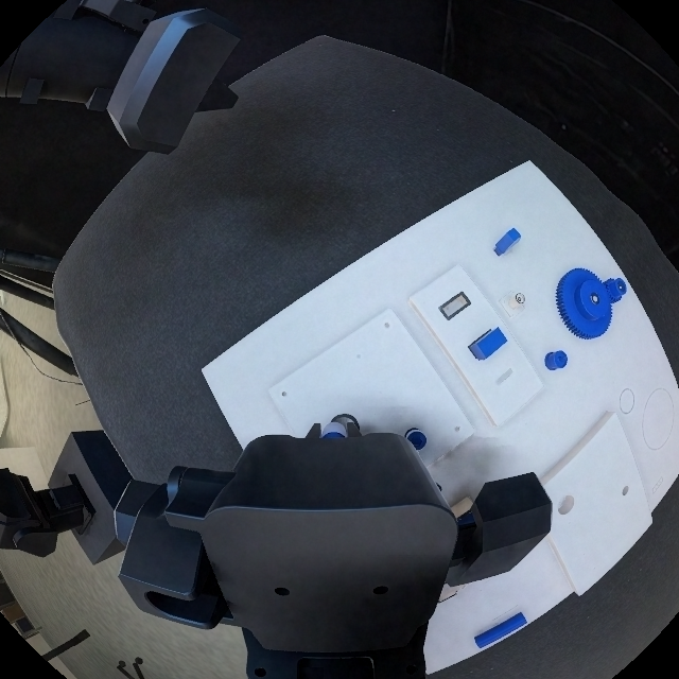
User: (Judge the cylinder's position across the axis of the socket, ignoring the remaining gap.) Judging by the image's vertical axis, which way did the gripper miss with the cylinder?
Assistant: Down
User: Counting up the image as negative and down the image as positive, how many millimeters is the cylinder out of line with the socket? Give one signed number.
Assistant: +3 mm
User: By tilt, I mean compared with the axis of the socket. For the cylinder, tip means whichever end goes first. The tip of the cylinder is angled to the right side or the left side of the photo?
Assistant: It is angled to the left side.
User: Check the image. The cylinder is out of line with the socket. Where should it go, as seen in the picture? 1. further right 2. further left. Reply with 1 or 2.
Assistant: 1
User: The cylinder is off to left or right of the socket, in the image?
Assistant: Left
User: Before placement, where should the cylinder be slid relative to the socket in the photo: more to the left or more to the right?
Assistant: It should be slid more to the right.
